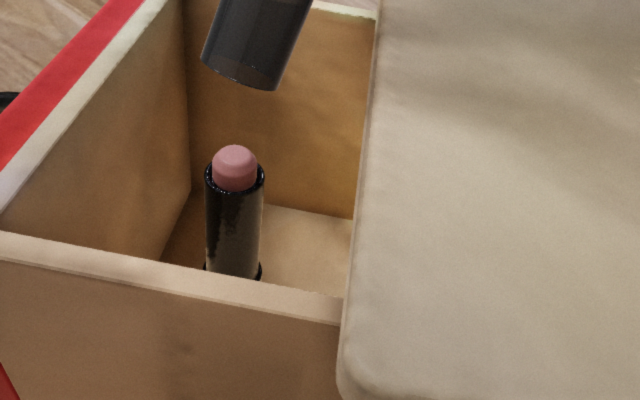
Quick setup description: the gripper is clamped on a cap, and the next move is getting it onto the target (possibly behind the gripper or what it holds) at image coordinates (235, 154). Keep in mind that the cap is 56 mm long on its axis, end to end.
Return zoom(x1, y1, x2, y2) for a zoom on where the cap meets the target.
zoom(130, 0, 390, 260)
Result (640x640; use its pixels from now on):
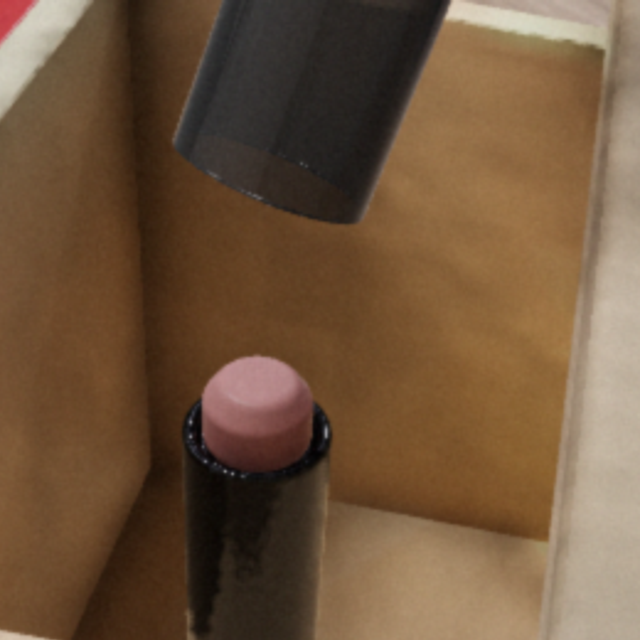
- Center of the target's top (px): [259, 379]
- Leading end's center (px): [270, 178]
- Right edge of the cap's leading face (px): [363, 215]
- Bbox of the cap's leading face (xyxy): [172, 133, 363, 225]
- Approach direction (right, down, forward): [-0.13, 0.71, 0.69]
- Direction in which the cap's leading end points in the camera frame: [-0.40, 0.83, 0.38]
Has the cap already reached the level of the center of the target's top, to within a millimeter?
No
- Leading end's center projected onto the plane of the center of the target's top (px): [262, 376]
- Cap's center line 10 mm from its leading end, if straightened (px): [274, 79]
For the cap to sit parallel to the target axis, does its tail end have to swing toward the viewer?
Yes
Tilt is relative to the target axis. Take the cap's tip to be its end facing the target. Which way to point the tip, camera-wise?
Away from the camera.
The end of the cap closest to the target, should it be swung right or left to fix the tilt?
It should be swung right.
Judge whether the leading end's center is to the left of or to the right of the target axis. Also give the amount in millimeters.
0 mm
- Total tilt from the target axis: 25 degrees
